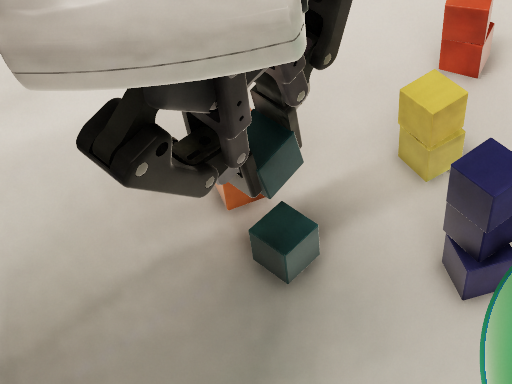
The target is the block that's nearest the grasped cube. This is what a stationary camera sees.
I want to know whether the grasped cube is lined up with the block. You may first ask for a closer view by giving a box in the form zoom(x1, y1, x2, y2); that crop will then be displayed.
zoom(200, 90, 420, 310)
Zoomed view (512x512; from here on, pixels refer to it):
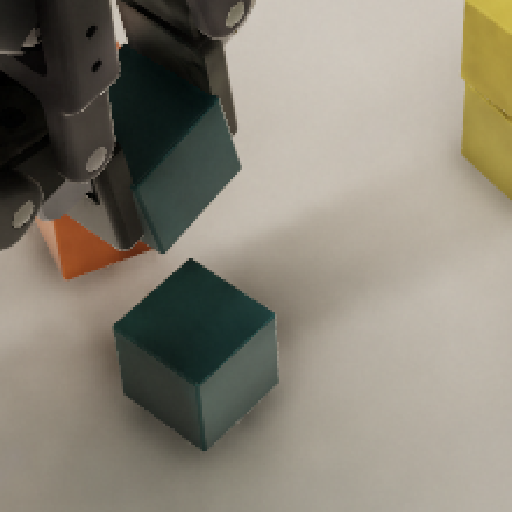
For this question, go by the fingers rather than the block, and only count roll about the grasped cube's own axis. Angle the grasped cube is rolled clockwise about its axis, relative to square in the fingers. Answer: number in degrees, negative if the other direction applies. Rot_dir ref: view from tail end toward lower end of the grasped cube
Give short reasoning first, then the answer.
Across its lower end, its midline runs from [118, 227] to [198, 140]
Square in the fingers, that would run from [117, 226] to [198, 140]
So it's rolled about 1° anticlockwise
Answer: -1
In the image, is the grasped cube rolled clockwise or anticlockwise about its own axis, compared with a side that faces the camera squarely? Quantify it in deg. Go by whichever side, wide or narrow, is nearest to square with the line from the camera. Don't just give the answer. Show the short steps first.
Across its lower end, its midline runs from [118, 227] to [198, 140]
Square to the camera, that would run from [101, 206] to [215, 159]
So it's rolled about 30° anticlockwise
Answer: anticlockwise, 30°
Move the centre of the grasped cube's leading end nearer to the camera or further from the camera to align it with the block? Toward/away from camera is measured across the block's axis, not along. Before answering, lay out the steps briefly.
Lower end at [158, 183], block at [193, 318]
Gap along the axis ≈ 34.2 mm
Pushed straight on, it lands at [171, 288]
Its miss has a component of 32.6 px further from the camera
Scale that way ≈ 3.58 px/mm
Offset = 32.6 / 3.58 = 9.1 mm
Answer: nearer
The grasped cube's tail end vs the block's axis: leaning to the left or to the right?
left
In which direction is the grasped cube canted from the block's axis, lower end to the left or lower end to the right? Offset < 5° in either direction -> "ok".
right
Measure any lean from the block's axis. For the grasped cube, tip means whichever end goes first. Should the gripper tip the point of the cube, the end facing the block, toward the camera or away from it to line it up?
Toward the camera
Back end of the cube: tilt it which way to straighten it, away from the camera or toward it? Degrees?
Away from the camera, 8°
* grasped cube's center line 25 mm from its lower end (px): [129, 113]
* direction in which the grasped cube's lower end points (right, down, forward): [0.23, 0.51, 0.83]
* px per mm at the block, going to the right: 4.6
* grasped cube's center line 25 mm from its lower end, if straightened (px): [147, 96]
